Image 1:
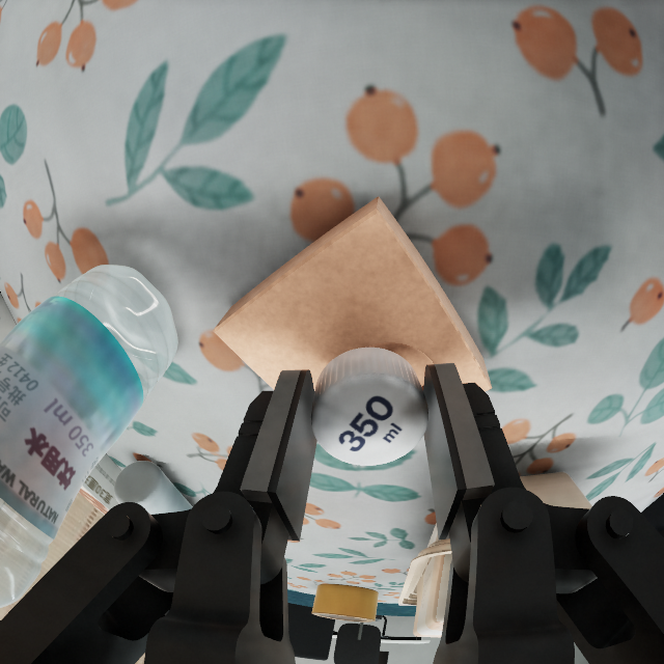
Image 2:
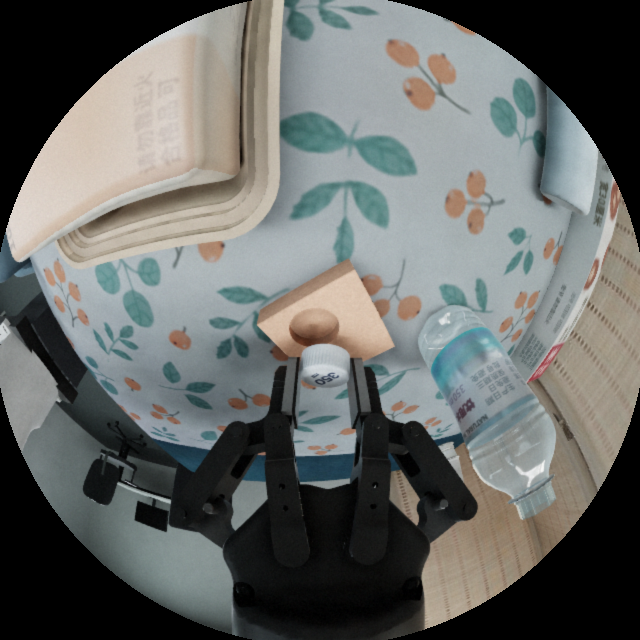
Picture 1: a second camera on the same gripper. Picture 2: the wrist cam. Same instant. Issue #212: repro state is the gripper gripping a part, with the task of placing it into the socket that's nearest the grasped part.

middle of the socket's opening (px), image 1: (390, 381)
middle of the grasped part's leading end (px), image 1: (367, 394)
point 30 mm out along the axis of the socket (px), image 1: (386, 455)
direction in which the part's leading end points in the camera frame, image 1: [0.04, -0.38, 0.93]
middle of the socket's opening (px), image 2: (314, 328)
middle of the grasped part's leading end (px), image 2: (325, 357)
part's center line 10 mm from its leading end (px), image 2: (324, 371)
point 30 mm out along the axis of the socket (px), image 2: (318, 364)
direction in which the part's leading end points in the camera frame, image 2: [0.07, -0.75, 0.65]
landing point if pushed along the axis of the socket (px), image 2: (323, 339)
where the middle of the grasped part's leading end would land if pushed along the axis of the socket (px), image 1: (371, 358)
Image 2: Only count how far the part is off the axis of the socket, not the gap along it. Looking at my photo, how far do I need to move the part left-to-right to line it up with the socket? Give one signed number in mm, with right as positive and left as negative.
-5 mm
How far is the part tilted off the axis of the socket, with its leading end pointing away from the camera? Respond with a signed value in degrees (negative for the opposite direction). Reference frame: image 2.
-11
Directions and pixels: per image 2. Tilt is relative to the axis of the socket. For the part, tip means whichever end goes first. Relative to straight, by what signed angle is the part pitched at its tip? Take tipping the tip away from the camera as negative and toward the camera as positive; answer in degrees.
+11°
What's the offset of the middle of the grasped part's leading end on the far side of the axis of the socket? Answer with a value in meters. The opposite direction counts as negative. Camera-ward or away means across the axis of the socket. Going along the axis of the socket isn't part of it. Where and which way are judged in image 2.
0.010
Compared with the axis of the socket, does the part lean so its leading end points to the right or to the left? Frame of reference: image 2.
right
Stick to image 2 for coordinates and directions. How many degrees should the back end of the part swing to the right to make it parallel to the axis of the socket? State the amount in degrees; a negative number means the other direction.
10
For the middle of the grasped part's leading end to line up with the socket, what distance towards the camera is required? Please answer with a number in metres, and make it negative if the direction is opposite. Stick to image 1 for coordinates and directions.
-0.009
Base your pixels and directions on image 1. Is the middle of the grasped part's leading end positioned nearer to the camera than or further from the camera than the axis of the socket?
nearer
